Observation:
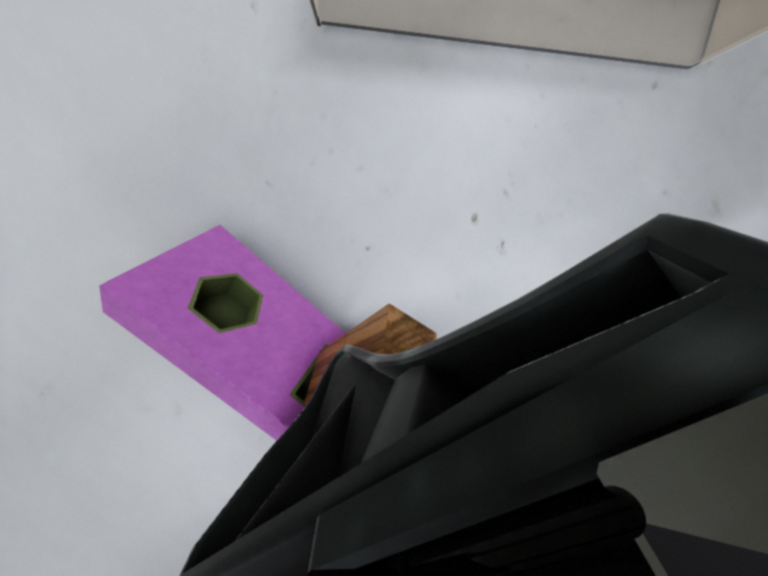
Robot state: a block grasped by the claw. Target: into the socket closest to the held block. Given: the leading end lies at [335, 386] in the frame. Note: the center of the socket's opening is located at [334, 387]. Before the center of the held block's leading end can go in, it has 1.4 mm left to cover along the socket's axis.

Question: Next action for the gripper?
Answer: Swing the block's rear end 4° toward the camera, pivoting on its leading end. Turn it 17° clockwise, as seen from its rear end. Then guide it straight in.

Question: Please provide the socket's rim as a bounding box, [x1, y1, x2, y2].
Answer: [294, 347, 366, 431]

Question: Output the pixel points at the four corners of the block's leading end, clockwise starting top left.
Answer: [319, 351], [361, 371], [352, 423], [302, 405]

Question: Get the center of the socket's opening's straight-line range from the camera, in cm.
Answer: 16.1 cm

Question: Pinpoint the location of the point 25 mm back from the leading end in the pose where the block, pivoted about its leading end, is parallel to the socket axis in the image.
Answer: [361, 373]

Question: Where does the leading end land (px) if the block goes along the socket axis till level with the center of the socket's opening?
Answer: [334, 387]
